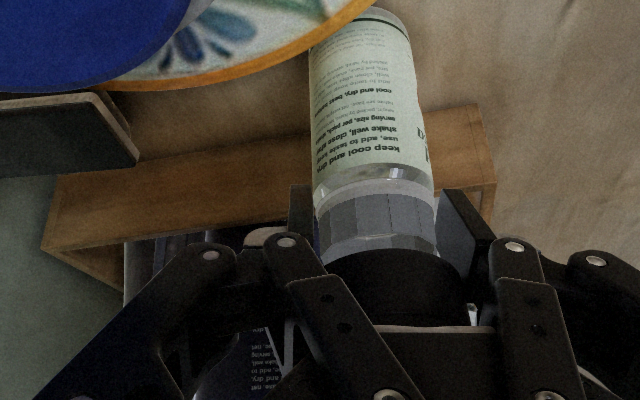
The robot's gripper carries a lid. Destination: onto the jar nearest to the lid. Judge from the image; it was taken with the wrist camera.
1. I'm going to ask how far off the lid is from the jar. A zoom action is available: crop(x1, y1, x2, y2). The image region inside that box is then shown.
crop(220, 100, 520, 400)
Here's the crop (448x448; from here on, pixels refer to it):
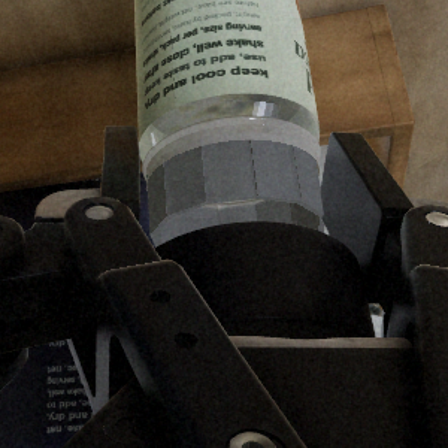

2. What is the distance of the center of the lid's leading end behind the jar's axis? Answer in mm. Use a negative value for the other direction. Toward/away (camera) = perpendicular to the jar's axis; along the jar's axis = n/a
-20

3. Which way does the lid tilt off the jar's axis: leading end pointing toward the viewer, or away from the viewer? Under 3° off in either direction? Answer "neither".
away

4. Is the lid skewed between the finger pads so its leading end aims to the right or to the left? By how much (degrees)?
0°

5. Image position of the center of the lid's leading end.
(241, 288)

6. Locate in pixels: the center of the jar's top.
(238, 233)

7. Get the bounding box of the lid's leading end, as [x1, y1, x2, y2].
[124, 220, 360, 341]

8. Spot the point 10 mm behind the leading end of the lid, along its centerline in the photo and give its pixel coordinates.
(246, 332)

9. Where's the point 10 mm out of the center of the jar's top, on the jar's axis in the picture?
(242, 272)

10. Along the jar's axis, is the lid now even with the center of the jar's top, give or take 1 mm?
no

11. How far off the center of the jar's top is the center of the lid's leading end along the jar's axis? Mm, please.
20 mm

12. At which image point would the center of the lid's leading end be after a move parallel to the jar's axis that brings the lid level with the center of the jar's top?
(231, 199)
